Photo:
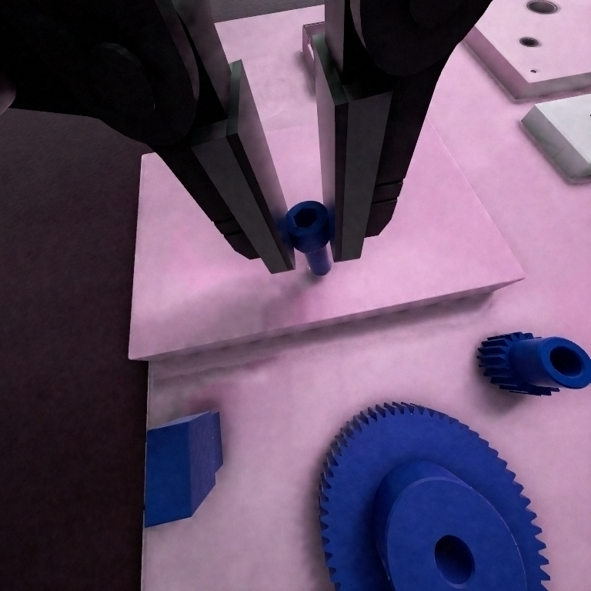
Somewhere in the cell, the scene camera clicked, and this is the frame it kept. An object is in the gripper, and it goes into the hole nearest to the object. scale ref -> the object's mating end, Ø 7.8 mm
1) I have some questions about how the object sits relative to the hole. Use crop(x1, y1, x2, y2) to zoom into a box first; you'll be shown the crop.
crop(290, 220, 390, 320)
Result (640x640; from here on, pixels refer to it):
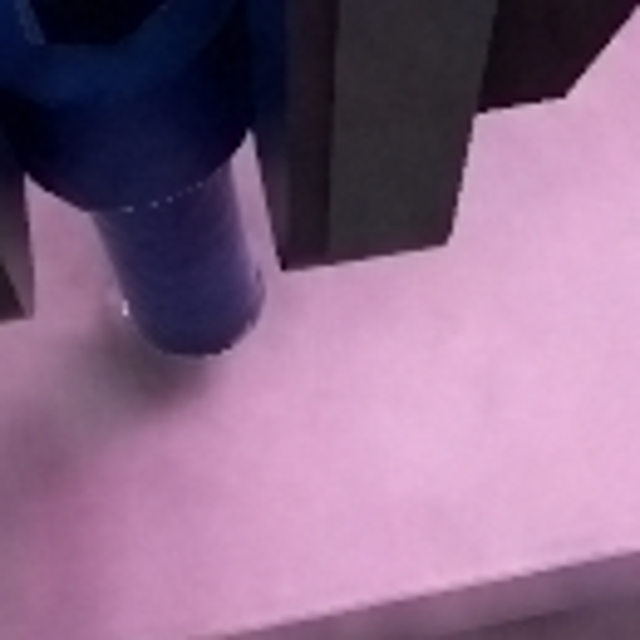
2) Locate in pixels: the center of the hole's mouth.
[193, 292]
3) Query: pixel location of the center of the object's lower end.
[194, 300]
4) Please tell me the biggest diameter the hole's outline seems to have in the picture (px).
136 px
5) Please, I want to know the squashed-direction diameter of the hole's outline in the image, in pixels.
122 px
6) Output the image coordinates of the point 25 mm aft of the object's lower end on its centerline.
[105, 11]
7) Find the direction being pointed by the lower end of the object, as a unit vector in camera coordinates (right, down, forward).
[0.26, 0.37, 0.89]
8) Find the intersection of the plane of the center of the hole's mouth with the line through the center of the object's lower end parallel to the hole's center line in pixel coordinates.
[191, 318]
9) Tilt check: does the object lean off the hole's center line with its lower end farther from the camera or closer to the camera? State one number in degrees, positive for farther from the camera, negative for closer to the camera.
-1
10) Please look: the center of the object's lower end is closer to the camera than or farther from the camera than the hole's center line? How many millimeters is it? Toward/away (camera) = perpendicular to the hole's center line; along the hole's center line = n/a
Closer, 1.7 mm
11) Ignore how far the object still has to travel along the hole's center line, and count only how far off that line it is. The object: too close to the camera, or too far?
Too close
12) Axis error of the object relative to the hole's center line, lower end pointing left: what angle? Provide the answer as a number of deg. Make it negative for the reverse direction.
-13
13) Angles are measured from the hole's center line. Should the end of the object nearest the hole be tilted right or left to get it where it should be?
left
